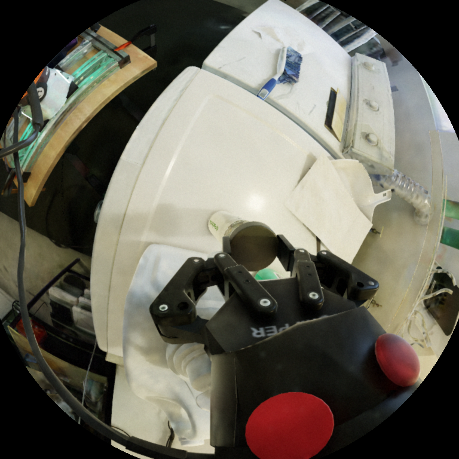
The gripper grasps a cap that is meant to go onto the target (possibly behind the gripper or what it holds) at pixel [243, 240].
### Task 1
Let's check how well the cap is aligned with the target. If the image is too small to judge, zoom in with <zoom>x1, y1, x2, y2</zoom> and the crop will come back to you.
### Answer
<zoom>200, 180, 300, 280</zoom>
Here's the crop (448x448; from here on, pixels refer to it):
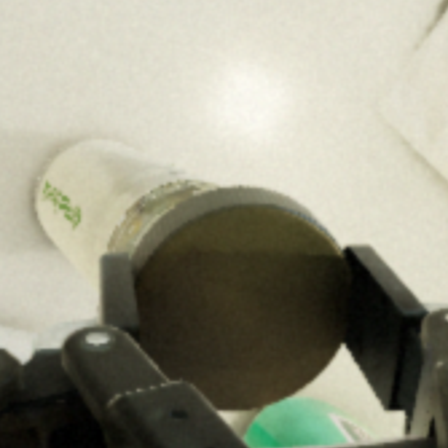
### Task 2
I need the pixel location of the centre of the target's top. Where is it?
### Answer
(196, 271)
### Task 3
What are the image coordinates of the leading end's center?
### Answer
(233, 291)
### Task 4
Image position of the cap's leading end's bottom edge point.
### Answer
(226, 385)
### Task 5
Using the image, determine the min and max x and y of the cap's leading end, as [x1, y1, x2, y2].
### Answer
[122, 184, 338, 385]
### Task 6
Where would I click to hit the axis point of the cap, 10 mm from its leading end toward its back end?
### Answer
(242, 310)
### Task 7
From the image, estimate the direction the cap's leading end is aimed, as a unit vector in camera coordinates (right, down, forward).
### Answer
[-0.08, -0.33, 0.94]
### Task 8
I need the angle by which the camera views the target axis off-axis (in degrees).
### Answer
28°
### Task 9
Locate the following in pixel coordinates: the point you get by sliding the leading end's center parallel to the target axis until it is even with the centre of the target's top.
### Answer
(191, 261)
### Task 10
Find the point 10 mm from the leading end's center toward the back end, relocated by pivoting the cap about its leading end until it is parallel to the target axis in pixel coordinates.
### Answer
(252, 304)
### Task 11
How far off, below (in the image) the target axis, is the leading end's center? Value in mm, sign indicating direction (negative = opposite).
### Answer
-3
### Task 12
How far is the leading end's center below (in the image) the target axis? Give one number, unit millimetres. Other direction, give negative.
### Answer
-3
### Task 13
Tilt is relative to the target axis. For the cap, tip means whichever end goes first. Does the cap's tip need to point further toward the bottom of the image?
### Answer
Yes
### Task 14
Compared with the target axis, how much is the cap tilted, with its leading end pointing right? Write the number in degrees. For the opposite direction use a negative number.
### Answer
13
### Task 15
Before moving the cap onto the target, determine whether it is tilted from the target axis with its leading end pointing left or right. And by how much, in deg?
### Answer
right, 13°
